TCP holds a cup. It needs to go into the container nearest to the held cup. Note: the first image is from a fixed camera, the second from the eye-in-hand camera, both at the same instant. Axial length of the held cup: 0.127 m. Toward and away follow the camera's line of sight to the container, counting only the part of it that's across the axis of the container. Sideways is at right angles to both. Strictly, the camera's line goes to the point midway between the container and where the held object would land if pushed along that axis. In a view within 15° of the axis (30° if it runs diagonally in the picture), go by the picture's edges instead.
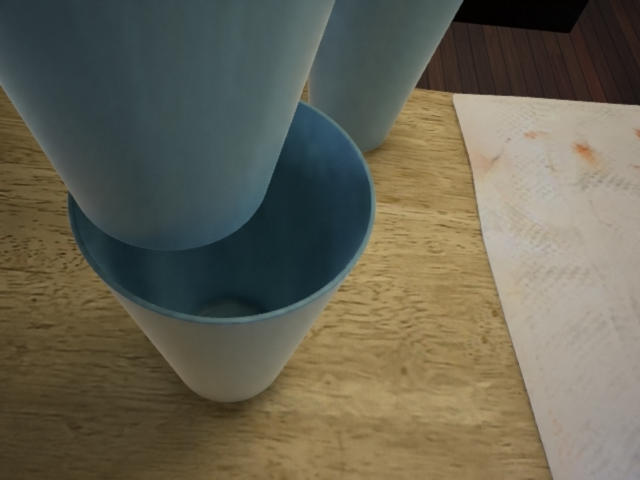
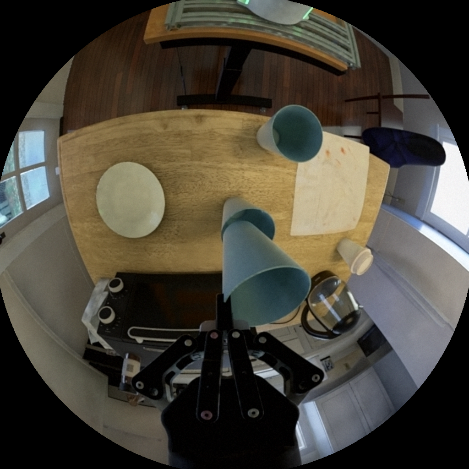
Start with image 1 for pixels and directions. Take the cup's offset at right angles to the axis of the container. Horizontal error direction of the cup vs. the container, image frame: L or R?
L
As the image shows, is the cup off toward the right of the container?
No
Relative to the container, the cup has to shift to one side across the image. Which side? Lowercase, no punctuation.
right
